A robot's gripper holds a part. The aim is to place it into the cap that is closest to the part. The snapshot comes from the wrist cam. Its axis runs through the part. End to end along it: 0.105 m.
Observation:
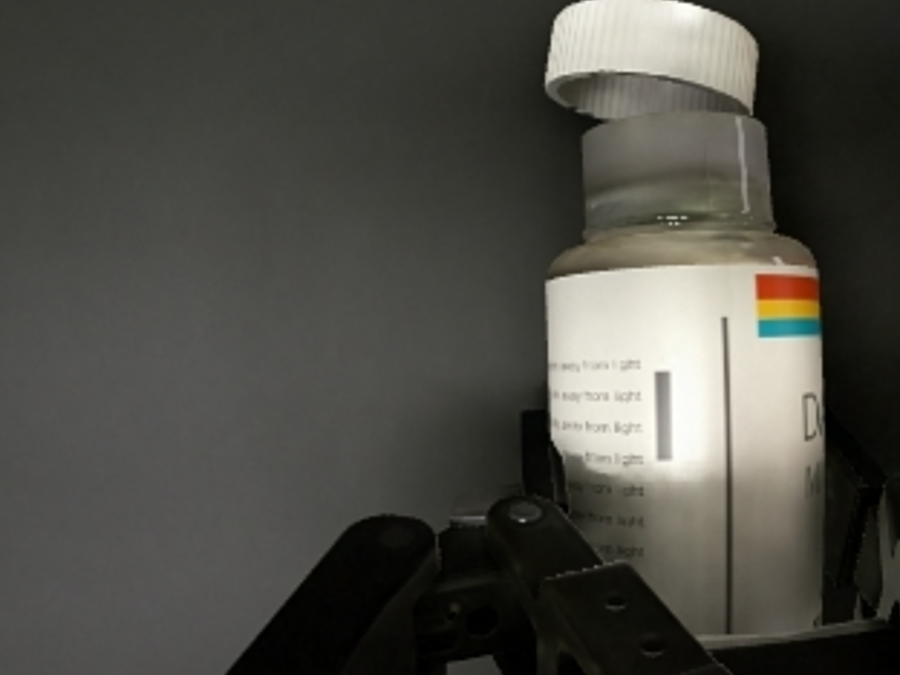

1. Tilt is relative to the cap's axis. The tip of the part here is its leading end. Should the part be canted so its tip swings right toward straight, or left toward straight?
Right
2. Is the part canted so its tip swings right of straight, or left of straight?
Left
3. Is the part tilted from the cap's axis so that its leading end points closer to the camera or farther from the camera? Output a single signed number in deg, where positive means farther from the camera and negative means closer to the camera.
+1.5
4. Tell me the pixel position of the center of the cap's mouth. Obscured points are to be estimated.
x=647, y=104
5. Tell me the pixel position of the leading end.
x=673, y=136
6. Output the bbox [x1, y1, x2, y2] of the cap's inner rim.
[557, 75, 738, 128]
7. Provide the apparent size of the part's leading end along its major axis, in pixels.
183 px
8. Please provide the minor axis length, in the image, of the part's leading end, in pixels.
45 px
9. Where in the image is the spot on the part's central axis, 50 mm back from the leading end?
x=686, y=403
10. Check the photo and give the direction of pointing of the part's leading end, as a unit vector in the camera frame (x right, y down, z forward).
[-0.03, -1.00, 0.08]
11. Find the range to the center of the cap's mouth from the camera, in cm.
16.4 cm
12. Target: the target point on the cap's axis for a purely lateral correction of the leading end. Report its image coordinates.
x=644, y=132
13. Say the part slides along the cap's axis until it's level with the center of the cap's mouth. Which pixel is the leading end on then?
x=677, y=107
